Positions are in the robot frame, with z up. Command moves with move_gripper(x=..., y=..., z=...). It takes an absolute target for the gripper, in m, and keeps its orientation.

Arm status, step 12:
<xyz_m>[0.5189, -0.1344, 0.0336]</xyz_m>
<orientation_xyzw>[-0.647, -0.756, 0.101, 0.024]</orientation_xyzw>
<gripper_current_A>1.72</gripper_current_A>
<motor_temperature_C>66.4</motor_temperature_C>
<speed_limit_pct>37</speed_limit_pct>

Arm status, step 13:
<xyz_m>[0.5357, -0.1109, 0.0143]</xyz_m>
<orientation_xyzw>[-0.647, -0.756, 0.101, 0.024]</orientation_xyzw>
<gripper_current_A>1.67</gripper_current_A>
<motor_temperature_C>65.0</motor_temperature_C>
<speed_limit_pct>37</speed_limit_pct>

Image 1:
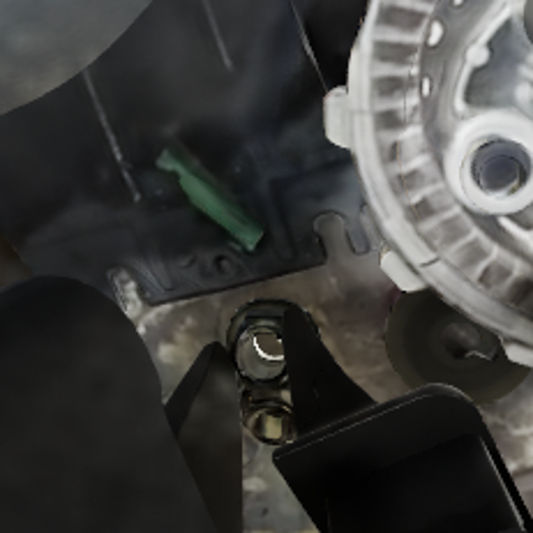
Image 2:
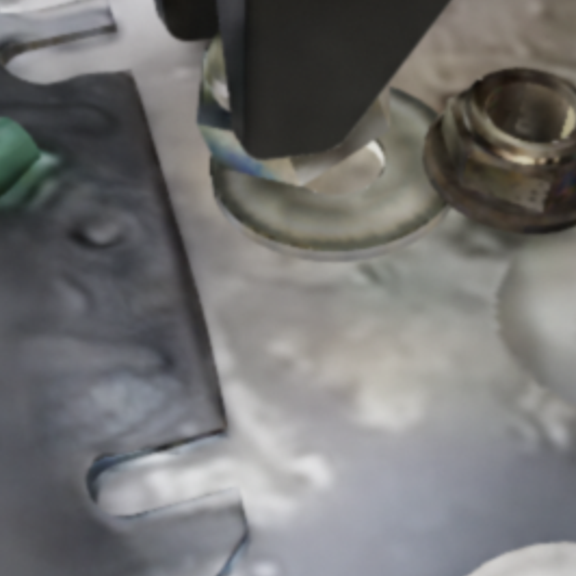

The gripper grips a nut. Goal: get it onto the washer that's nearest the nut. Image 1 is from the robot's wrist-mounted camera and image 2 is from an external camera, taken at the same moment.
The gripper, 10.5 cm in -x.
move_gripper(x=0.4307, y=-0.1109, z=0.0143)
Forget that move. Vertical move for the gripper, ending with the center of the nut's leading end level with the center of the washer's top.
move_gripper(x=0.5357, y=-0.1109, z=0.0080)
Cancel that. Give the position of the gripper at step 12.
[0.5189, -0.1344, 0.0336]
